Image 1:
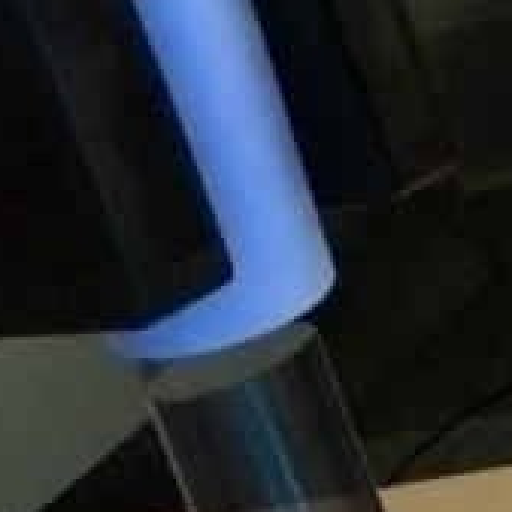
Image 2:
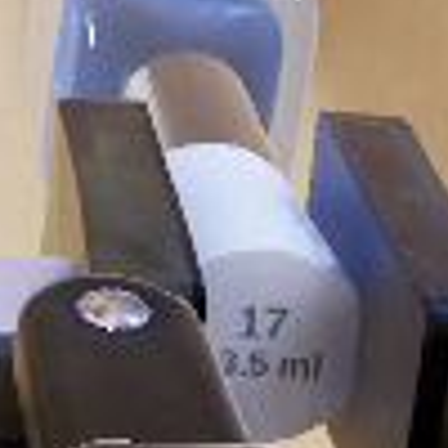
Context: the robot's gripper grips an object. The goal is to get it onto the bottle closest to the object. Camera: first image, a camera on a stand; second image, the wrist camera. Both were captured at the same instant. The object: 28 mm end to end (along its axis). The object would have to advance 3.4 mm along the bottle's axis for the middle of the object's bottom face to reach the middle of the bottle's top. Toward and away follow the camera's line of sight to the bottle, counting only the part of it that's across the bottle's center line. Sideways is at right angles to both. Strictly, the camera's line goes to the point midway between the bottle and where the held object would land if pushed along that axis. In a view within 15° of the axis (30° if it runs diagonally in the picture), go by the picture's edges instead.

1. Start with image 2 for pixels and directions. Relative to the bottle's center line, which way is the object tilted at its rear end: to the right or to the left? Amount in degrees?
right, 3°
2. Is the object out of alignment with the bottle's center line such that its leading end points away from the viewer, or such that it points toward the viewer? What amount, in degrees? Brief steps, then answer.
Leading end at (206, 234)
20 mm back along its center line: (244, 313)
If it were straight, that would be at (241, 339)
The difference has a component of 24.0 px toward the viewer
At about 11.1 px/mm, that's 24.0 / 11.1 = 2.2 mm
Its rear end leans asin(2.2 / 20) = 6° that way, so its leading end points away from the viewer
Answer: away, 6°
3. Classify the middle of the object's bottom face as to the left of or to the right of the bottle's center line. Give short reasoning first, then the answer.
Leading end at (206, 234), bottle at (219, 210)
Gap along the axis ≈ 3.4 mm
Pushed straight on, it lands at (200, 219)
Its miss has a component of 21.1 px to the left
Scale that way ≈ 11.07 px/mm
Offset = 21.1 / 11.07 = 1.9 mm
Answer: left
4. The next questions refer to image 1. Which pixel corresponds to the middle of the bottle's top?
(229, 360)
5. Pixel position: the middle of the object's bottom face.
(222, 308)
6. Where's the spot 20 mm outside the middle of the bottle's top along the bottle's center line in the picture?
(132, 110)
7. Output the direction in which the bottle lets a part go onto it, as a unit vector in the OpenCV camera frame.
[0.31, 0.93, 0.20]
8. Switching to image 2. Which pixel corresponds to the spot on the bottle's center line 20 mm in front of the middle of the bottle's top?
(256, 310)
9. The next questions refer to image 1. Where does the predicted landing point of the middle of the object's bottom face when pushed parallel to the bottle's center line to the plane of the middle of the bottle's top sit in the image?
(238, 350)
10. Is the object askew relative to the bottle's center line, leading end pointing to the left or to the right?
left
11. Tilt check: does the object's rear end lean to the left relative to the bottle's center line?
no
